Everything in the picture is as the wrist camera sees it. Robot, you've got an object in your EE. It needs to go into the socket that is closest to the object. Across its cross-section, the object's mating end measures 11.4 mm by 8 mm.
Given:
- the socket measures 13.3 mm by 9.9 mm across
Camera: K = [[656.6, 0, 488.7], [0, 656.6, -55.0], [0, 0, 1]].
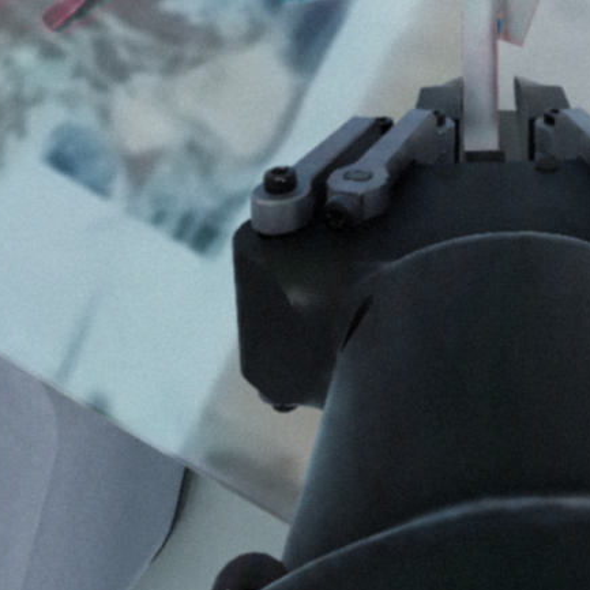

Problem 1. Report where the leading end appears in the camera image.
[480, 145]

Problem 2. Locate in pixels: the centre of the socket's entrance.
[485, 159]

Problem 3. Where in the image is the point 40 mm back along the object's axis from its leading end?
[477, 28]

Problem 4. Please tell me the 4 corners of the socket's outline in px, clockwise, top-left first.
[465, 150], [504, 151], [506, 168], [465, 167]

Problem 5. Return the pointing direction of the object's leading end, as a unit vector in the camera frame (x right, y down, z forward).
[0.02, 0.98, 0.18]

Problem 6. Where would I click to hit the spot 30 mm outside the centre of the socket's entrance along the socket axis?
[489, 76]

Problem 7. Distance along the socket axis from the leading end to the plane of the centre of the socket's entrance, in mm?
5.5 mm

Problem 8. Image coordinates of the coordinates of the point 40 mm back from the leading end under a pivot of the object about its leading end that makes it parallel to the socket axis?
[486, 31]

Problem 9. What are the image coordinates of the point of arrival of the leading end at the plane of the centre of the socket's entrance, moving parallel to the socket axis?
[479, 159]

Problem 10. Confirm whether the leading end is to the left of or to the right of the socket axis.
left

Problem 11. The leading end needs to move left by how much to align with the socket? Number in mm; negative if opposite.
-1.9

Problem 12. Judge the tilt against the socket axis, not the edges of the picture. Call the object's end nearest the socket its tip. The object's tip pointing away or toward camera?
toward

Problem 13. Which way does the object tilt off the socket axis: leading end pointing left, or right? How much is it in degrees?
right, 4 degrees

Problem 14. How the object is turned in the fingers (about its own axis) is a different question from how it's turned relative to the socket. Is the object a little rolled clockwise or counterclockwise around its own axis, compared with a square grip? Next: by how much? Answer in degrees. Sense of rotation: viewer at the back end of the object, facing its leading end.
counterclockwise, 3 degrees
